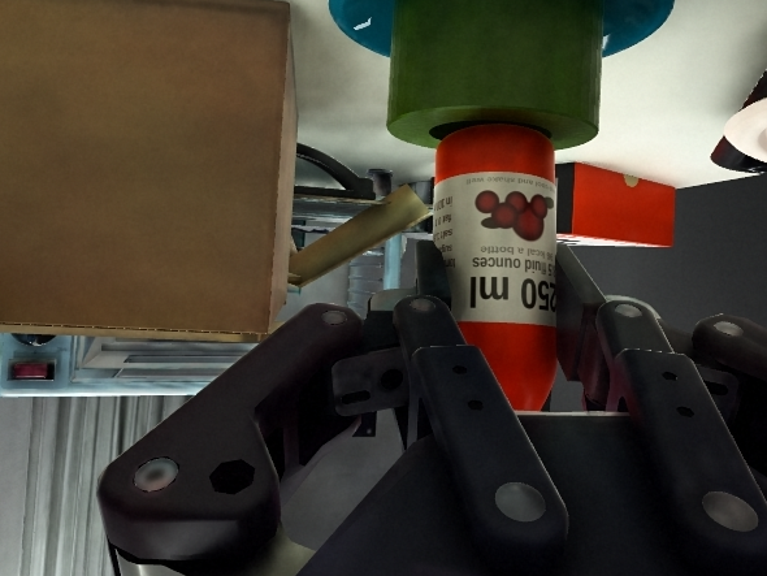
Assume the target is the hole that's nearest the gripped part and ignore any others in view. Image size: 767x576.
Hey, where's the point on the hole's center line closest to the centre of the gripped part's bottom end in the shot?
[489, 144]
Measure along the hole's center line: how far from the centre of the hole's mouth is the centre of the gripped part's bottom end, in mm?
2.9 mm
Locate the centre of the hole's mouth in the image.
[489, 134]
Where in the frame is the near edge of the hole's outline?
[490, 120]
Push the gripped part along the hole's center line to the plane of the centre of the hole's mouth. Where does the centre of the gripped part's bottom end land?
[494, 132]
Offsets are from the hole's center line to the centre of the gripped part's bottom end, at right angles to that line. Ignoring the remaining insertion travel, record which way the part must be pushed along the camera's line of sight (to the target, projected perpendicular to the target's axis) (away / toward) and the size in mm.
Away, 3.5 mm
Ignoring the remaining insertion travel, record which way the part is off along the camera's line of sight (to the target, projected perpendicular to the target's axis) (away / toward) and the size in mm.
Toward, 3.5 mm
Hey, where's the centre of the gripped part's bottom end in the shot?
[494, 142]
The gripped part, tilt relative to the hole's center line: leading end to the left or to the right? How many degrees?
2° left
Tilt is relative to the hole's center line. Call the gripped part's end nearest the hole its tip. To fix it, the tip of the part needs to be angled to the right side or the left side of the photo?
It needs to be angled to the right side.
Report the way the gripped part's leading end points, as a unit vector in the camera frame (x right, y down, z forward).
[0.04, -0.98, 0.20]
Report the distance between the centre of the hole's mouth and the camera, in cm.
18.1 cm
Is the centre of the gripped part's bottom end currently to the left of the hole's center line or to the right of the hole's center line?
Right
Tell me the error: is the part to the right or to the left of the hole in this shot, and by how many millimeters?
To the right, 1.5 millimeters
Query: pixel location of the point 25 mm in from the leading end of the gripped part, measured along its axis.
[493, 226]
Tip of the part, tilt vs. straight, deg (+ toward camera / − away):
-10°
